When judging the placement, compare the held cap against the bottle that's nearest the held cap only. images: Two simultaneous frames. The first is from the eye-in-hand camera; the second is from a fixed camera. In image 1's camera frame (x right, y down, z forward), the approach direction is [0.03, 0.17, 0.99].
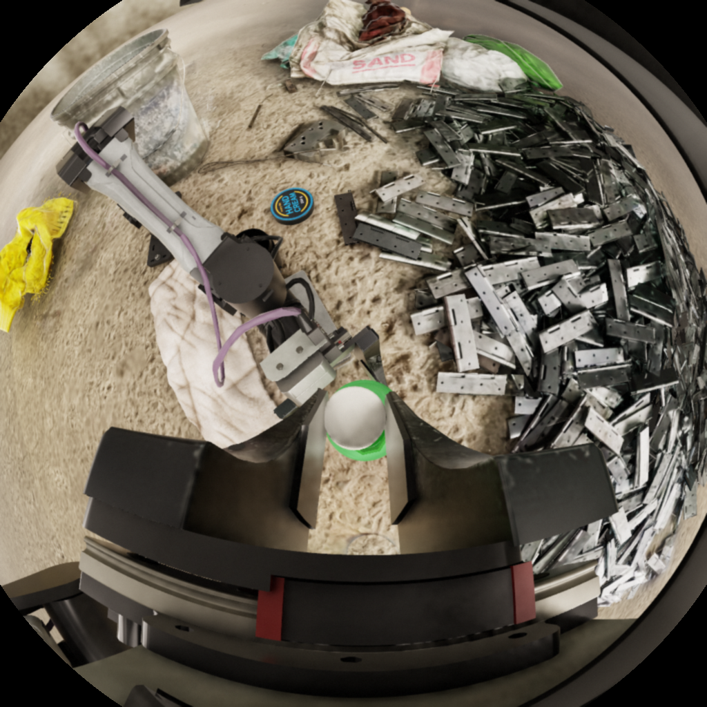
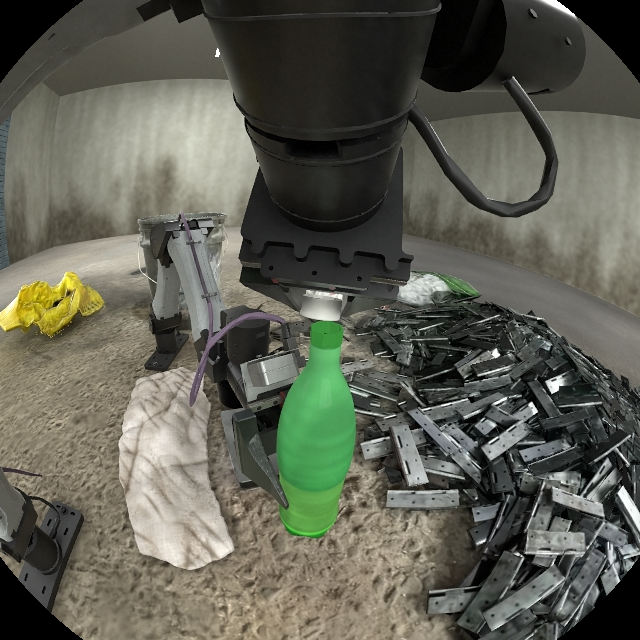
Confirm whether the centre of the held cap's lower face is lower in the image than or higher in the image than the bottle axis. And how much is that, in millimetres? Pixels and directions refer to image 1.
higher, 6.3 mm
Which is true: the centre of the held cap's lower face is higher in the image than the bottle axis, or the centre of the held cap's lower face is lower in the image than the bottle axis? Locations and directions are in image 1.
higher
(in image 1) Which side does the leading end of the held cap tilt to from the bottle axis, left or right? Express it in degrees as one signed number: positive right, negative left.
-3
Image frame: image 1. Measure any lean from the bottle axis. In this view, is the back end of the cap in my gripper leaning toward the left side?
No
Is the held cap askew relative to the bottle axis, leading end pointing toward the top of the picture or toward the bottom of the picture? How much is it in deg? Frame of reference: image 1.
down, 13°
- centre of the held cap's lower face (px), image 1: (354, 421)
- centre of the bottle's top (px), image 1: (366, 432)
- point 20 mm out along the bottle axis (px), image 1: (367, 436)
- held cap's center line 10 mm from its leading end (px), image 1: (354, 418)
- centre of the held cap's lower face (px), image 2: (319, 316)
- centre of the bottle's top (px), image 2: (327, 327)
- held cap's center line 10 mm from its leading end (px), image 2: (321, 303)
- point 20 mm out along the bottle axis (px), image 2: (329, 301)
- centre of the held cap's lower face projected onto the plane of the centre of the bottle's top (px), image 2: (319, 323)
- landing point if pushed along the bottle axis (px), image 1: (354, 421)
